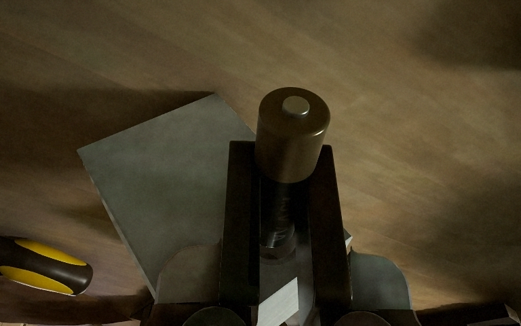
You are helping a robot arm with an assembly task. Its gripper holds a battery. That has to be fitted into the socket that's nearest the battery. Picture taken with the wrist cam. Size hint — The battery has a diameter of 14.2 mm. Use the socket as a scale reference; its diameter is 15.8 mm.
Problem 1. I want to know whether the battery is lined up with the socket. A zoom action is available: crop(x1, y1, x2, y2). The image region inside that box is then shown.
crop(150, 120, 330, 300)
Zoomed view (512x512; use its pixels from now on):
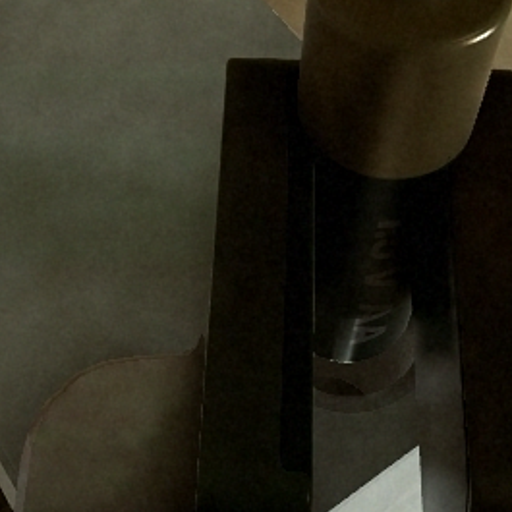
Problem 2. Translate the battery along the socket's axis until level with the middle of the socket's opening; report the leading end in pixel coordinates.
(342, 308)
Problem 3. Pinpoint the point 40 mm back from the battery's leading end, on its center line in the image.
(395, 56)
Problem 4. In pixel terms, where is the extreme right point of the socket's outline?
(420, 342)
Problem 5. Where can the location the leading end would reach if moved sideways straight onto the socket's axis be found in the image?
(347, 321)
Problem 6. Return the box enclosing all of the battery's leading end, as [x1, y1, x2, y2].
[276, 247, 409, 367]
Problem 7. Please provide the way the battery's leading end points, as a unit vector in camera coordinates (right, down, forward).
[-0.08, 0.61, 0.79]
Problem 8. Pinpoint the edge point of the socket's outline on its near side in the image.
(331, 394)
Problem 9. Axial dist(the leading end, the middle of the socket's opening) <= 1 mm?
Yes
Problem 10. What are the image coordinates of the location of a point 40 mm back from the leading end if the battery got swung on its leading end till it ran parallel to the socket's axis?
(395, 51)
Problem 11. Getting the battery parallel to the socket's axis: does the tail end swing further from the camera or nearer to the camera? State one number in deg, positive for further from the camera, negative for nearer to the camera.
1
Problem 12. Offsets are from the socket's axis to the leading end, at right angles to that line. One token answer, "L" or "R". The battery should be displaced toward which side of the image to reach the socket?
R
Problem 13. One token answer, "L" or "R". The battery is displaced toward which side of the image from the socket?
L
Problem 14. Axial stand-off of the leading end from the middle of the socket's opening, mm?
0.7 mm
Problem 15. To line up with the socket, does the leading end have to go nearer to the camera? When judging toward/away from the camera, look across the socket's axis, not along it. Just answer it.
Yes
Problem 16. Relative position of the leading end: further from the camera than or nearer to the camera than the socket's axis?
Further
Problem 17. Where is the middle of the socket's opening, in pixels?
(346, 325)
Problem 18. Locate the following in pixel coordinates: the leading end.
(342, 304)
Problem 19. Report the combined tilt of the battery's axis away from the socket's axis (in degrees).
1 deg
